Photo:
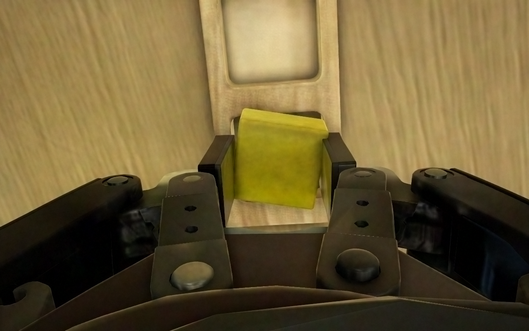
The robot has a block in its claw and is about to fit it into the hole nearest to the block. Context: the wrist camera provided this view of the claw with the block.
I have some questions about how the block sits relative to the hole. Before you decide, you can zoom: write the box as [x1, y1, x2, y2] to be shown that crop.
[160, 30, 390, 260]
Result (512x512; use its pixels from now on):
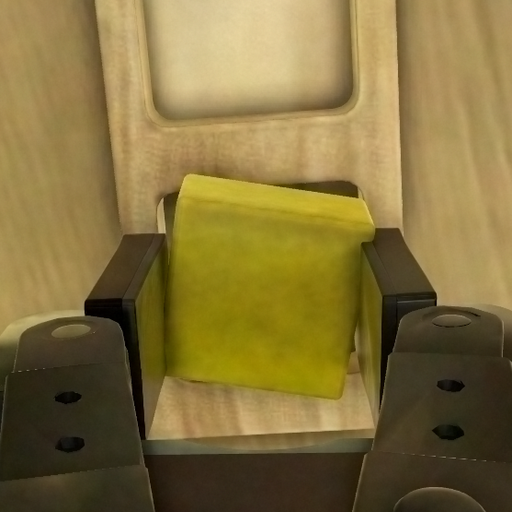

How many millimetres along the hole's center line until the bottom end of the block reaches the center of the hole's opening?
15.6 mm

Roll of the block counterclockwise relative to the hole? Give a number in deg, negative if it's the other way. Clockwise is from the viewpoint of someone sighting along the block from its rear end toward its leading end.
-12

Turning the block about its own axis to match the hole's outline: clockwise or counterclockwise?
counterclockwise

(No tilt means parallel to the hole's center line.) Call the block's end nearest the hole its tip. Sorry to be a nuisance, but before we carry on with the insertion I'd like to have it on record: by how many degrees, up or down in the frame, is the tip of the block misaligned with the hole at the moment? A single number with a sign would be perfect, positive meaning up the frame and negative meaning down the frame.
+4°

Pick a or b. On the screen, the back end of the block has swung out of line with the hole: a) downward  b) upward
a

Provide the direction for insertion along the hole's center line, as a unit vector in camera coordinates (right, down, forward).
[0.04, -0.29, 0.96]

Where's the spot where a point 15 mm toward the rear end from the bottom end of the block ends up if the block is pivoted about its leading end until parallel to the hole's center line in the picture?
[261, 293]

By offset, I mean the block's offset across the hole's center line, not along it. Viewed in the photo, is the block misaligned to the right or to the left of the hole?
Left

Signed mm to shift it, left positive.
-0.6 mm

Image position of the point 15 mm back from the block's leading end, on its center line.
[262, 298]

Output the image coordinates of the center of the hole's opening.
[265, 284]

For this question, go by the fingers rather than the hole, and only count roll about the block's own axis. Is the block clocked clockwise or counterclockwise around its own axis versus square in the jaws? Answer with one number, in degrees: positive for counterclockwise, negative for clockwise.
-10

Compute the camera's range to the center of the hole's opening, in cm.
18.8 cm

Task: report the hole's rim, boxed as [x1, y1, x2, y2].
[154, 178, 372, 383]

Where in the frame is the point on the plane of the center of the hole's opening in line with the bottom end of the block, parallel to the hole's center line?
[262, 248]

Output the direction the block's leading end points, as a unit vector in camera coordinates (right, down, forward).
[0.03, -0.35, 0.94]

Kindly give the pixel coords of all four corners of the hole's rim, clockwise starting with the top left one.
[154, 192], [366, 178], [372, 373], [172, 383]

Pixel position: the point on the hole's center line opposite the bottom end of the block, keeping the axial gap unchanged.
[265, 308]

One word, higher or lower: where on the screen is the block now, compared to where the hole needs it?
higher

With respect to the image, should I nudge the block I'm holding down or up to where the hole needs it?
down
